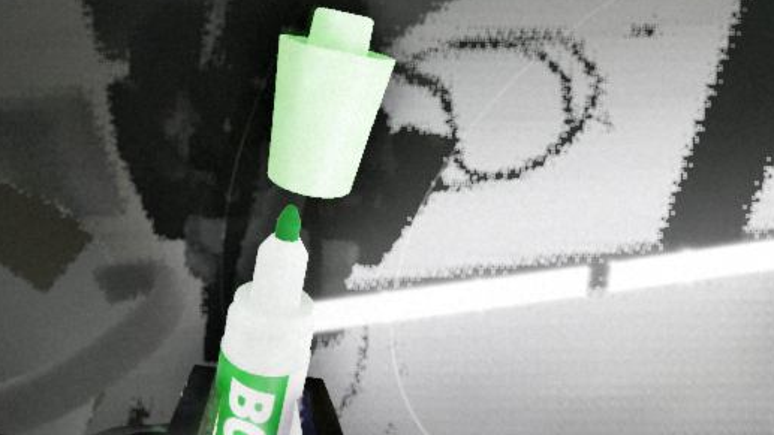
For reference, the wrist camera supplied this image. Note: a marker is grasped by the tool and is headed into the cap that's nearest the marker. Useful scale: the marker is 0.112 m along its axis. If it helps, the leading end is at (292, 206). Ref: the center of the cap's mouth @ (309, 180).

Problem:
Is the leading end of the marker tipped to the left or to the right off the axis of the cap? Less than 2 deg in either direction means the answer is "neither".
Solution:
neither
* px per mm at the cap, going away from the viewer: 1.8
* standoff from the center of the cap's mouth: 4 mm
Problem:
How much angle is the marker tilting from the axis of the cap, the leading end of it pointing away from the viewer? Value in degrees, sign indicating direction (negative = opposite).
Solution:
3.9
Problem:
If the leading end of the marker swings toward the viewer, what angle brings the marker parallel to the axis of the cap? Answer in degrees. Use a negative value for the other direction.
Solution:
3.9
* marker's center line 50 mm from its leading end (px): (252, 423)
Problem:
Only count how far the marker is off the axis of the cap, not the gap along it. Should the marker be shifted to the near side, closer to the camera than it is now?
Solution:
No
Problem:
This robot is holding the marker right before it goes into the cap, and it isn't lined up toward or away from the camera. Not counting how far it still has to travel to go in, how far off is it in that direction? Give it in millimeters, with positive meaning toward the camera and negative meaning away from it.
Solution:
+4 mm
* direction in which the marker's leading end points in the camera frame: [0.18, -0.91, -0.36]
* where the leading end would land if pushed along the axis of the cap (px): (296, 185)
